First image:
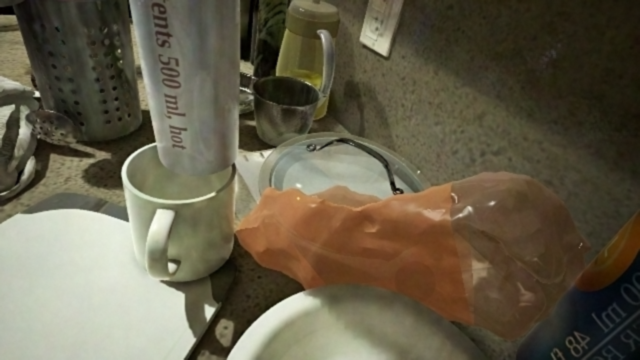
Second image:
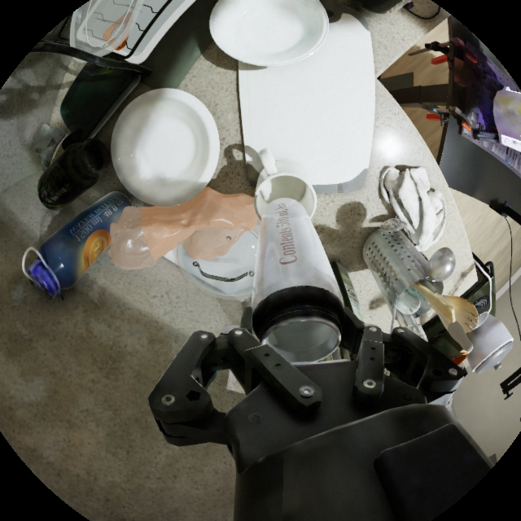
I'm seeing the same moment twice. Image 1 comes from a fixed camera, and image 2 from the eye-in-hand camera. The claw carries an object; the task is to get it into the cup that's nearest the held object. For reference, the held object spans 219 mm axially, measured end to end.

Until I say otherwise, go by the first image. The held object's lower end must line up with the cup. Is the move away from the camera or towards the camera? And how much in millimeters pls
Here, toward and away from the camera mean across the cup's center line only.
19 mm towards
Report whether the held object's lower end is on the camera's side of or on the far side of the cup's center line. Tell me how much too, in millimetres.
19 mm to the far side
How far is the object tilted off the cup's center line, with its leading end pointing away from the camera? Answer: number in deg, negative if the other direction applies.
3
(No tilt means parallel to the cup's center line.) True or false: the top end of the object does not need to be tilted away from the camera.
False
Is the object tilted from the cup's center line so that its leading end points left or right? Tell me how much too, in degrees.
3° right
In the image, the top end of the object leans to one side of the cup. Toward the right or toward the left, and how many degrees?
Toward the left, 3°
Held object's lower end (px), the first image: [199, 151]
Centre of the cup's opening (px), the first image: [181, 167]
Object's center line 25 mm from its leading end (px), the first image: [197, 128]
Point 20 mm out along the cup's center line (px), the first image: [180, 148]
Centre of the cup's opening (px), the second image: [285, 203]
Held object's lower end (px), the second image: [284, 219]
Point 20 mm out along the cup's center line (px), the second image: [286, 208]
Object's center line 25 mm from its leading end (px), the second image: [285, 226]
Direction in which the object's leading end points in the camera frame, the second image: [0.04, -0.54, 0.84]
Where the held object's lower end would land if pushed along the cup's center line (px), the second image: [284, 218]
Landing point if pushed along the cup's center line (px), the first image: [199, 154]
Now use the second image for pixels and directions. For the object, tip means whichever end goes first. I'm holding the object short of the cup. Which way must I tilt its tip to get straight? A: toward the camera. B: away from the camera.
A
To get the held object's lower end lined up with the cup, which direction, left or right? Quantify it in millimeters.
5 mm right
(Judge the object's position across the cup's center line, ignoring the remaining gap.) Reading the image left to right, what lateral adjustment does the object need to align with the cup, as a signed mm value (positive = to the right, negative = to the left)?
+5 mm
